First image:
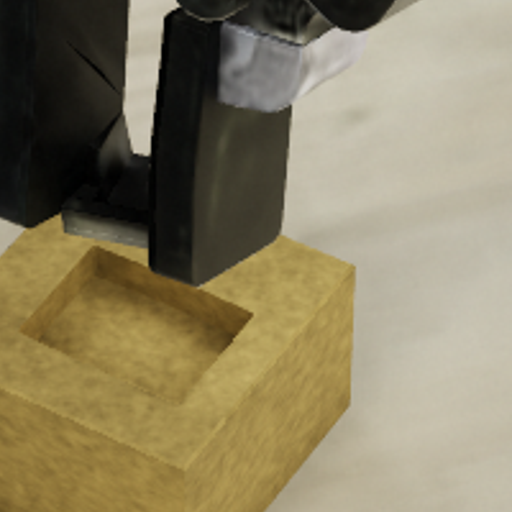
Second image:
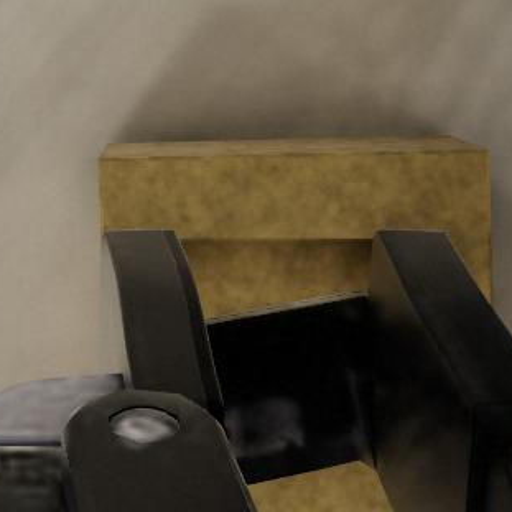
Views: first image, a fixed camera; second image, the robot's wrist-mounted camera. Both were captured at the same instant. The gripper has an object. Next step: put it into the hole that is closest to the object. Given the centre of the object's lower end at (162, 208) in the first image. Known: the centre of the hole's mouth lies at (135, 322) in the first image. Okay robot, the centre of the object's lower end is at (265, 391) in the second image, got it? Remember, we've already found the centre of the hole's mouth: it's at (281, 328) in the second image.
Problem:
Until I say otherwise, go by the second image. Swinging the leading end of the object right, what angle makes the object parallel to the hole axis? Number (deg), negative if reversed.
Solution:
7
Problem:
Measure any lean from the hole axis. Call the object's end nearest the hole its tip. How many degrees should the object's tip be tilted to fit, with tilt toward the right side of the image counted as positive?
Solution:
7°
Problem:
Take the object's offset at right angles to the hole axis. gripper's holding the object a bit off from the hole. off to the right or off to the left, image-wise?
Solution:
to the left
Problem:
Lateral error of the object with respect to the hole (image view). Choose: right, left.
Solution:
Left
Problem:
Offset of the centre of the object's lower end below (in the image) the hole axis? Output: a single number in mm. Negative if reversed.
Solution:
3
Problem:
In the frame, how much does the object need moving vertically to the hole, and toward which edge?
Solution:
3 mm, toward the top edge
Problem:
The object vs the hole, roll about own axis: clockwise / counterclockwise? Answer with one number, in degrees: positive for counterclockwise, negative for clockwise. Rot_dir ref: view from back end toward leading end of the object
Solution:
10
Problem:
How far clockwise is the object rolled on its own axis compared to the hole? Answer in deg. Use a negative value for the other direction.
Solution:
-10
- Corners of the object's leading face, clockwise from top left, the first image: (109, 155), (264, 181), (218, 263), (60, 235)
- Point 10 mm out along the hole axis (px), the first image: (134, 271)
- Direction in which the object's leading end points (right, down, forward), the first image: [0.17, 0.74, 0.65]
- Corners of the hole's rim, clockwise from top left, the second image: (160, 239), (397, 235), (403, 419), (166, 421)
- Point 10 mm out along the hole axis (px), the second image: (287, 344)
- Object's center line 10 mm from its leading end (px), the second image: (284, 411)
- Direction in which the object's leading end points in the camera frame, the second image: [-0.04, 0.02, 1.00]
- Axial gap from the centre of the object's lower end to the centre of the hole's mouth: 21 mm
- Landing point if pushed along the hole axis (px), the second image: (255, 353)
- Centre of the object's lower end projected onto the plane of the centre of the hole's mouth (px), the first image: (163, 318)
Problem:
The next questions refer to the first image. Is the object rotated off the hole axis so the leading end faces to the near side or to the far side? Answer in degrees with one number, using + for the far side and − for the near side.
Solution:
-3
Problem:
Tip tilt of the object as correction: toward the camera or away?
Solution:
As correction, the tip should be tilted 3° away from the camera.
